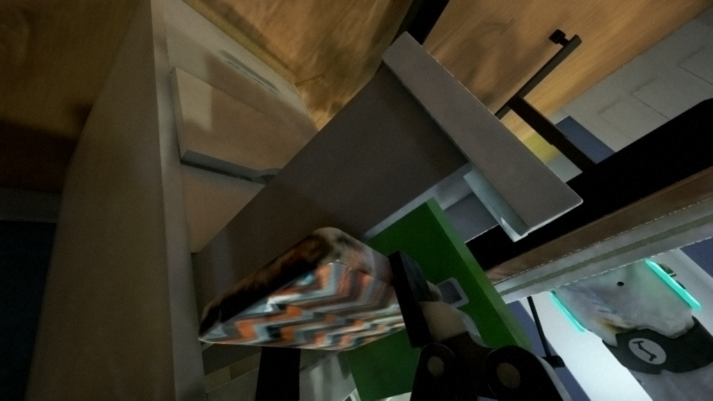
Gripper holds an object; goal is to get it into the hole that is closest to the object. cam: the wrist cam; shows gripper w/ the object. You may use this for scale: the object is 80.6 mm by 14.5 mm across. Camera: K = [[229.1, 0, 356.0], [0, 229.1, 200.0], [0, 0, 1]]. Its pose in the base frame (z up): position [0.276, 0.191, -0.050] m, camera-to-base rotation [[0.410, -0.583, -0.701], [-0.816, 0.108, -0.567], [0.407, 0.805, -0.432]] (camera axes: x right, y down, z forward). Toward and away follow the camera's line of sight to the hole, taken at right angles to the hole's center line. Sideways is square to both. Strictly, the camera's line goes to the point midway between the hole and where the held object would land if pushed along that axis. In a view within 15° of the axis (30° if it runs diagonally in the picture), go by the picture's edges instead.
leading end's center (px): [391, 321]
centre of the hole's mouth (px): [410, 311]
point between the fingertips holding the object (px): [335, 277]
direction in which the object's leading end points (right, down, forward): [0.60, 0.46, 0.65]
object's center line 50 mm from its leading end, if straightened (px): [341, 351]
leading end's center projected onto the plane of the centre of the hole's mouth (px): [410, 309]
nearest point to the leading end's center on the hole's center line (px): [391, 323]
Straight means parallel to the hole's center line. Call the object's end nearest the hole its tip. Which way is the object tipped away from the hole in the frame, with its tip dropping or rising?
dropping
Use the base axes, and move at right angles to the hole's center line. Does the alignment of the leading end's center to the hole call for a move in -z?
no
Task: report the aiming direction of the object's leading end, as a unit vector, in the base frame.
[-0.48, -0.81, 0.34]
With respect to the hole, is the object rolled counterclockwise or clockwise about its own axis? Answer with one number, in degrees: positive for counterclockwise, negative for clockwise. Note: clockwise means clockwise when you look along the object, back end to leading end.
0.4
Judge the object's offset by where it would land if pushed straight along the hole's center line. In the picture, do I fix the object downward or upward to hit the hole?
Fix it downward in the picture.
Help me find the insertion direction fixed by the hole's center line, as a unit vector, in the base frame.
[-0.34, -0.94, 0.00]
